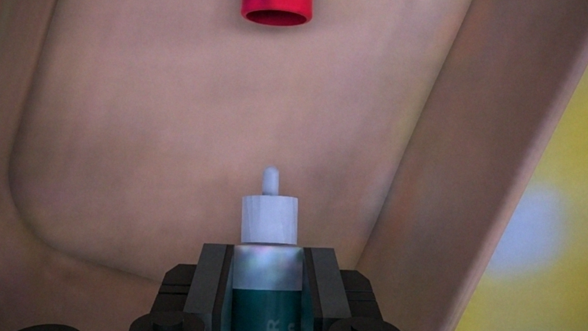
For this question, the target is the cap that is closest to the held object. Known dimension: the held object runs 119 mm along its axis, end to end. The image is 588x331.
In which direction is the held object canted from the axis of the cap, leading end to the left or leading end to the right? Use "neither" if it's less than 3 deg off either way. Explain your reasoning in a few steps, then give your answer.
Leading end at [271, 165]
30 mm back along its center line: [267, 301]
If it were straight, that would be at [264, 300]
The difference has a component of 2.7 px to the right
At about 4.52 px/mm, that's 2.7 / 4.52 = 0.6 mm
Its back end leans asin(0.6 / 30) = 1° that way, so its leading end points to the left
=> neither

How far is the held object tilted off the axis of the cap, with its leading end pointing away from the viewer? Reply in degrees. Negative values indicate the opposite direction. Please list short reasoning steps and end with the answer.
Leading end at [271, 165]
30 mm back along its center line: [267, 301]
If it were straight, that would be at [264, 300]
The difference has a component of 1.7 px toward the viewer
At about 0.65 px/mm, that's 1.7 / 0.65 = 2.6 mm
Its back end leans asin(2.6 / 30) = 5° that way, so its leading end points away from the viewer
=> 5

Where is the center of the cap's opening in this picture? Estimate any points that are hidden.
[276, 17]

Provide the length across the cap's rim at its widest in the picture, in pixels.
61 px

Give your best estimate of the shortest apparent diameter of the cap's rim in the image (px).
15 px

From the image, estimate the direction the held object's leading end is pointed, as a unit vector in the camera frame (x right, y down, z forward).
[0.02, -0.99, 0.13]

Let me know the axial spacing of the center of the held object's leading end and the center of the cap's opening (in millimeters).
33.2 mm

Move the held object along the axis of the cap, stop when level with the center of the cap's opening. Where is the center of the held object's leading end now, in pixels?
[278, 19]

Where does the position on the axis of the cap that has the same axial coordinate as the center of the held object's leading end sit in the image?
[269, 165]
